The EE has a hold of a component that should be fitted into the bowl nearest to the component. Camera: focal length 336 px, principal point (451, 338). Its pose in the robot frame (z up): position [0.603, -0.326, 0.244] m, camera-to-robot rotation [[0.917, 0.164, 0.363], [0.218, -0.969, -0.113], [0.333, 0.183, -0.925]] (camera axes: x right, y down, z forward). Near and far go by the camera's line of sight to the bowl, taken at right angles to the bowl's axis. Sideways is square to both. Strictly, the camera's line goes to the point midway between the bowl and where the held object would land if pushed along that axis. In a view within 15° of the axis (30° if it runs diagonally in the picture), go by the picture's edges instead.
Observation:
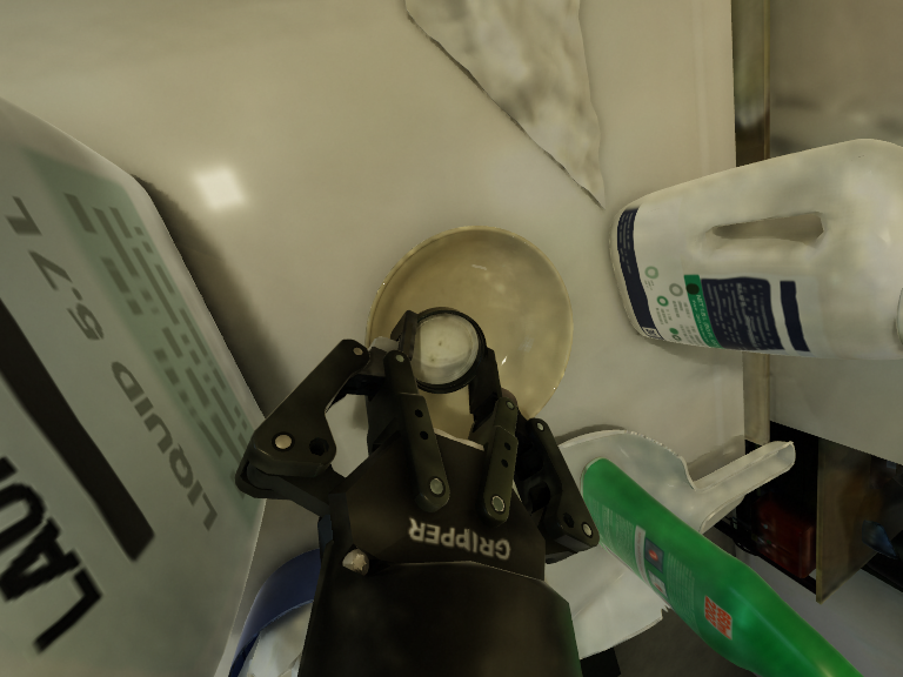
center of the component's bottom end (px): (439, 347)
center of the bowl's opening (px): (480, 343)
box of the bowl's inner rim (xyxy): [370, 230, 570, 443]
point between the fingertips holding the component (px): (444, 338)
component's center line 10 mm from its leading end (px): (443, 352)
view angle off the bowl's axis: 27.1 degrees
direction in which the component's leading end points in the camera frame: [-0.24, -0.26, 0.94]
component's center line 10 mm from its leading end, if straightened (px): (445, 350)
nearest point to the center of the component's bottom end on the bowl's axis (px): (483, 344)
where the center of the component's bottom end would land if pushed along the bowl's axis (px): (437, 345)
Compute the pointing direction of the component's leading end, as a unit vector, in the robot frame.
[0.08, 0.09, -0.99]
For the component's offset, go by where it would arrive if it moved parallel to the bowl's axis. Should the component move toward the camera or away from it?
away
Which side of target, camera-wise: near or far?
Near.
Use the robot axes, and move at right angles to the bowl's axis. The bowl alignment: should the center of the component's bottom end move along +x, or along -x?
+x
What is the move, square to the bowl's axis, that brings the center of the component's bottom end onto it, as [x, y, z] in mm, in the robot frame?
[28.2, 6.0, 0.0]
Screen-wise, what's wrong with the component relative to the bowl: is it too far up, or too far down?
It's too far down on the screen.
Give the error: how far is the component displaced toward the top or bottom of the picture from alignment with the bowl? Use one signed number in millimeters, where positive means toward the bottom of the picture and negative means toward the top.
+14 mm
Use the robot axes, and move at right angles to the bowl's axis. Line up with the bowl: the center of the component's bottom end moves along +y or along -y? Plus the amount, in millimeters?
+y, 6 mm
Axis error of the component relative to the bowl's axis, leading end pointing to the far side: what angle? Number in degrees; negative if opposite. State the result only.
+2.8
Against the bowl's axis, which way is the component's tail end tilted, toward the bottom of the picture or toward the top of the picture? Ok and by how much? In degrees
down, 6.4 degrees
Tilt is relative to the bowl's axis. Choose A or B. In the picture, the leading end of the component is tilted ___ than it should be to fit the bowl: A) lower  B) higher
B
